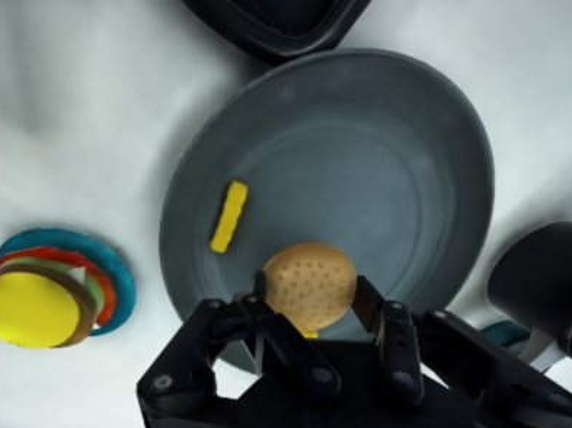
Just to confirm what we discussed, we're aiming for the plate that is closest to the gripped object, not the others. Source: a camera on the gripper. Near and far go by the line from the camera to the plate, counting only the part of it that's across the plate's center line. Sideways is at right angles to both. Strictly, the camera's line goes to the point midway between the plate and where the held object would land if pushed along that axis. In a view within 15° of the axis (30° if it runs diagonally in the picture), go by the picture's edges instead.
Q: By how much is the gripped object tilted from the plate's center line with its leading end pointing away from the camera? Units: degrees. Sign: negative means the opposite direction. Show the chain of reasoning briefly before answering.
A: Leading end at [306, 285]
20 mm back along its center line: [311, 300]
If it were straight, that would be at [315, 300]
The difference has a component of 2.3 px toward the camera
At about 1.24 px/mm, that's 2.3 / 1.24 = 1.9 mm
Its back end leans asin(1.9 / 20) = 5° that way, so its leading end points away from the camera
Final answer: 5
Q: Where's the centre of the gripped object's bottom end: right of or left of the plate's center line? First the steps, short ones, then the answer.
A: Leading end at [306, 285], plate at [332, 266]
Gap along the axis ≈ 11.3 mm
Pushed straight in, it lands at [302, 278]
Its miss has a component of 31.3 px left
Scale that way ≈ 1.33 px/mm
Offset = 31.3 / 1.33 = 23.5 mm
Final answer: Left
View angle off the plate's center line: 34 degrees
